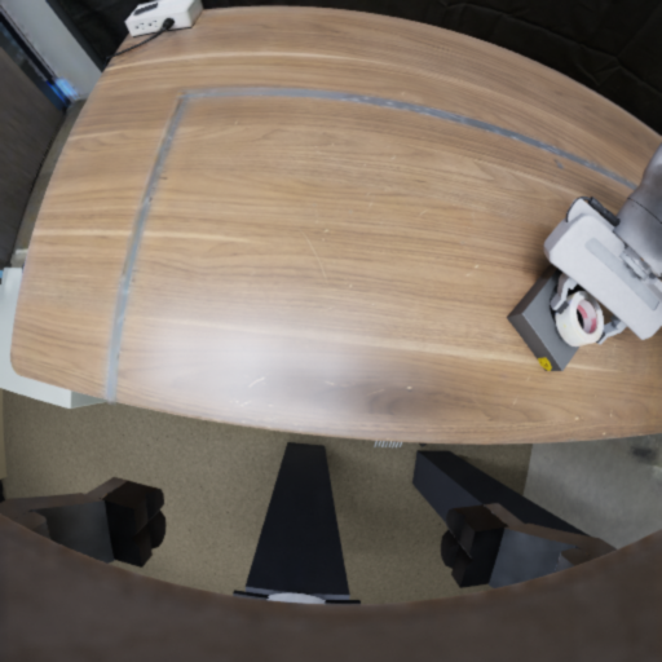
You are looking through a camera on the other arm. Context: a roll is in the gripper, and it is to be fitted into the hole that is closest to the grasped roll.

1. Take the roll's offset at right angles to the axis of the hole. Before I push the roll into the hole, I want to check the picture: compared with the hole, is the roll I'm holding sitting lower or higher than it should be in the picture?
lower
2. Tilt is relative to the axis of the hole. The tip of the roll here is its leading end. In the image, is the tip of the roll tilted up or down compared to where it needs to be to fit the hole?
down
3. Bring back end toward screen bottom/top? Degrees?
Toward screen bottom, 6°
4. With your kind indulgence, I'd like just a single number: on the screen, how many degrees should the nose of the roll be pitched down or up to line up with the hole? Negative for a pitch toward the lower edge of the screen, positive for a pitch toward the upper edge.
+6°
